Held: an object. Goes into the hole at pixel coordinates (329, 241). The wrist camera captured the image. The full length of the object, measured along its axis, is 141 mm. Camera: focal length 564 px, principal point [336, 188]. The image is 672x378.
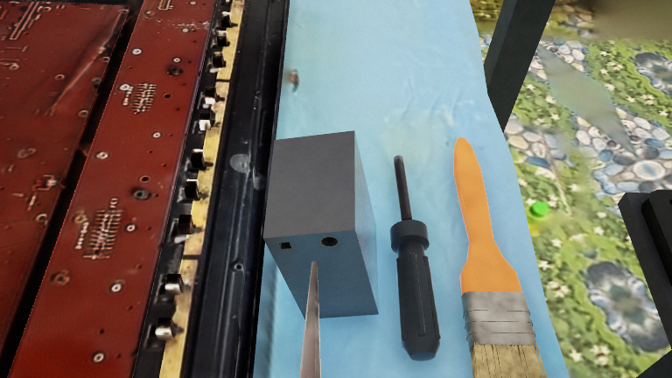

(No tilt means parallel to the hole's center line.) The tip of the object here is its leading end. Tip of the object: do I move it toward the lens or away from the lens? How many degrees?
Toward the lens, 12°
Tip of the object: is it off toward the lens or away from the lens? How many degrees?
Away from the lens, 12°
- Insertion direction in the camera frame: [0.02, -0.78, 0.62]
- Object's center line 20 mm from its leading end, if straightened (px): [312, 309]
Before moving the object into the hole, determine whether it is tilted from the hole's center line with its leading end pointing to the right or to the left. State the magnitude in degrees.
1° left
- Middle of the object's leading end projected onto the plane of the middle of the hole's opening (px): [315, 236]
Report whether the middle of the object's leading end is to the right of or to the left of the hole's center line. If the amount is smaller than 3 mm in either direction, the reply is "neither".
Left
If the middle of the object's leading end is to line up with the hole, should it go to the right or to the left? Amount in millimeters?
5.8 mm right
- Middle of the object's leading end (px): [314, 262]
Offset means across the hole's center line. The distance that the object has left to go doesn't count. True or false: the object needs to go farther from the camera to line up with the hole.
True
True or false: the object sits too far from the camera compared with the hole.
False
